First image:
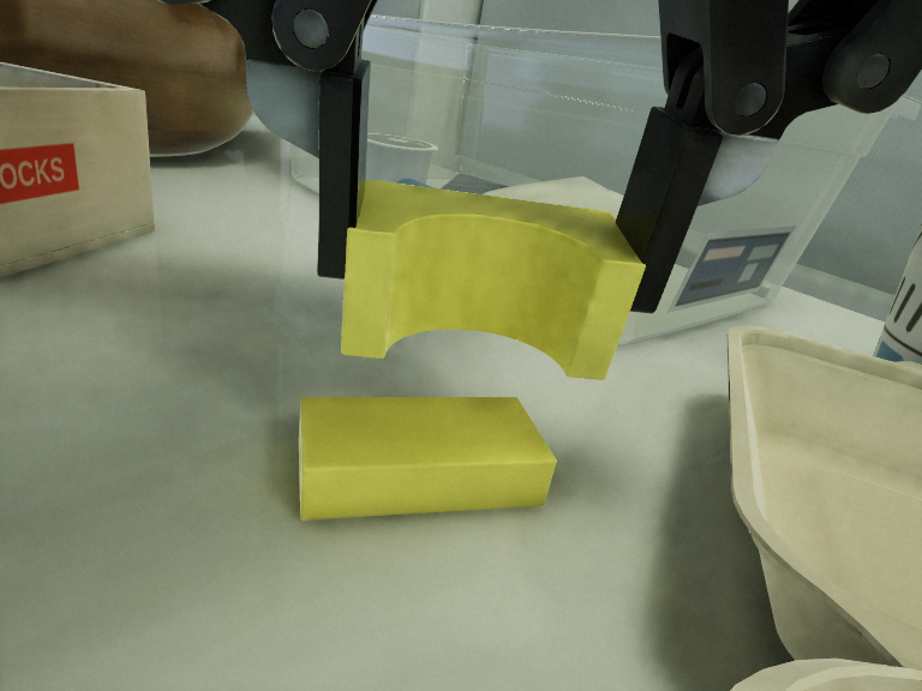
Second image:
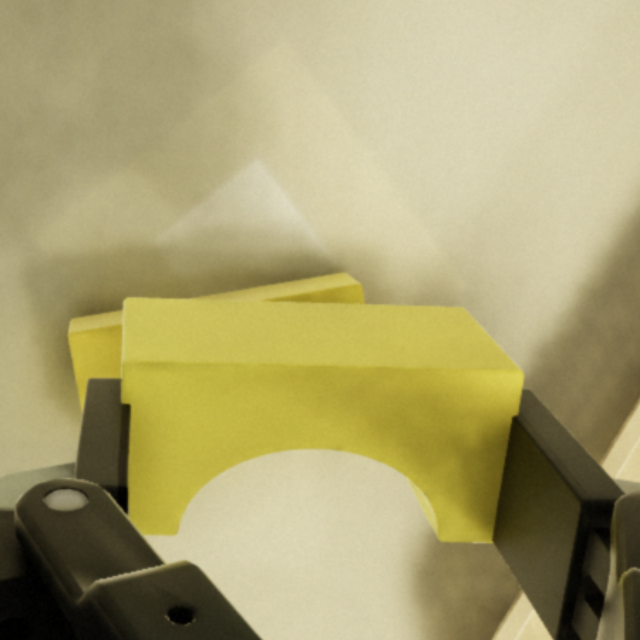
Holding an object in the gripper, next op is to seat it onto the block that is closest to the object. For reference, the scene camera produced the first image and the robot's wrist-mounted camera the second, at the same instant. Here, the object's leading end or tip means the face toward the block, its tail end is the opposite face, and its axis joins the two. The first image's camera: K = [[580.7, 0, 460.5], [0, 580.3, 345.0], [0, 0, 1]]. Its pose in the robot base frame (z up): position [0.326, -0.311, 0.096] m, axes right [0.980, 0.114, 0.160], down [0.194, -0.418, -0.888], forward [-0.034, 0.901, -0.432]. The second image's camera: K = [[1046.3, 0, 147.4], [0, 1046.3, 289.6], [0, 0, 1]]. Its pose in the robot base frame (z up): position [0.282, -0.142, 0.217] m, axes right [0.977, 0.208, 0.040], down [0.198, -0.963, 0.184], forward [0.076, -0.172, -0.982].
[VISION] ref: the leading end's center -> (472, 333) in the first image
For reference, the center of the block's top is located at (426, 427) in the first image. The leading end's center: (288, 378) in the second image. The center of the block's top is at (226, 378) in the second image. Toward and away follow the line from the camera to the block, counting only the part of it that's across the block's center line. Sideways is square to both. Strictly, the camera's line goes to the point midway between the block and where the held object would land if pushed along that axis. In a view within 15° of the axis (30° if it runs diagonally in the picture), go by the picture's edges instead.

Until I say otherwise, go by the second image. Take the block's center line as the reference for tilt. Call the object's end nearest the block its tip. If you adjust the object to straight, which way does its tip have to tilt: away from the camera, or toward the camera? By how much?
Away from the camera, 6 degrees
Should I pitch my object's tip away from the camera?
Yes.
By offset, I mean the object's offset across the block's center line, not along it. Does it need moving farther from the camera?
Yes.
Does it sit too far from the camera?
No.
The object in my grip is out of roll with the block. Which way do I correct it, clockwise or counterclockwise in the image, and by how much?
Counterclockwise, by 11°.
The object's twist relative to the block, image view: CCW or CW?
CW
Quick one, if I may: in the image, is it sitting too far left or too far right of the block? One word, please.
right
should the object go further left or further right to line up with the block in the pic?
further left
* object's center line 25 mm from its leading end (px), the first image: (491, 237)
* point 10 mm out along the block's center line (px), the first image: (432, 392)
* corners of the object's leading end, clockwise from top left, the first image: (355, 290), (578, 315), (605, 381), (340, 355)
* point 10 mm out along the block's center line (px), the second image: (232, 392)
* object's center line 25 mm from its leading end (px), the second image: (312, 442)
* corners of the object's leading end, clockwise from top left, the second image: (123, 296), (465, 306), (444, 456), (118, 448)
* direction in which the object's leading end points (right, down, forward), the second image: [-0.02, -0.31, 0.95]
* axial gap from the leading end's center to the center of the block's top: 23.7 mm
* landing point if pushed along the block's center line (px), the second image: (268, 347)
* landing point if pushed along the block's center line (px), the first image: (457, 415)
